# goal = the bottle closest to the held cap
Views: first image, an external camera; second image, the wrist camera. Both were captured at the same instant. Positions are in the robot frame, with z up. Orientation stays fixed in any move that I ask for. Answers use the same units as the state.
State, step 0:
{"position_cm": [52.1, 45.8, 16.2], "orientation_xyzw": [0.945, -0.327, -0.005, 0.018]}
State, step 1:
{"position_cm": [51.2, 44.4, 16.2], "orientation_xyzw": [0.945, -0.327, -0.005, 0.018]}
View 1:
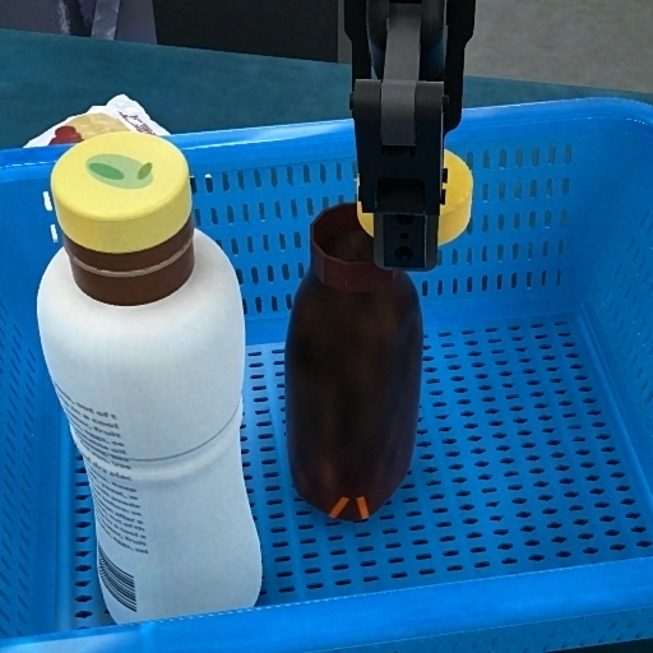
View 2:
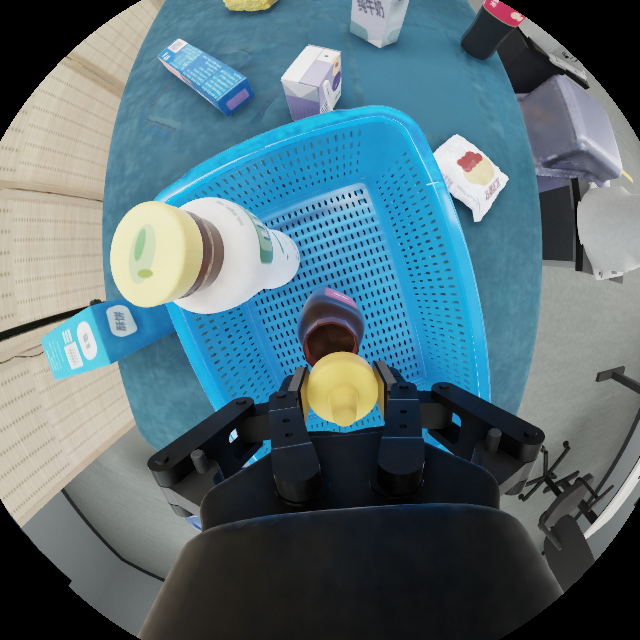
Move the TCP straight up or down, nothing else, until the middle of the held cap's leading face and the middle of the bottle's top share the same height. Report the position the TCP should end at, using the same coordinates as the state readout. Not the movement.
[51.2, 44.4, 15.5]

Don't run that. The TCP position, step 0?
[52.1, 45.8, 16.2]

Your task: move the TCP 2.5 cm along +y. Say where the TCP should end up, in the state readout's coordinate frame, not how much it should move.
[51.2, 46.9, 16.2]
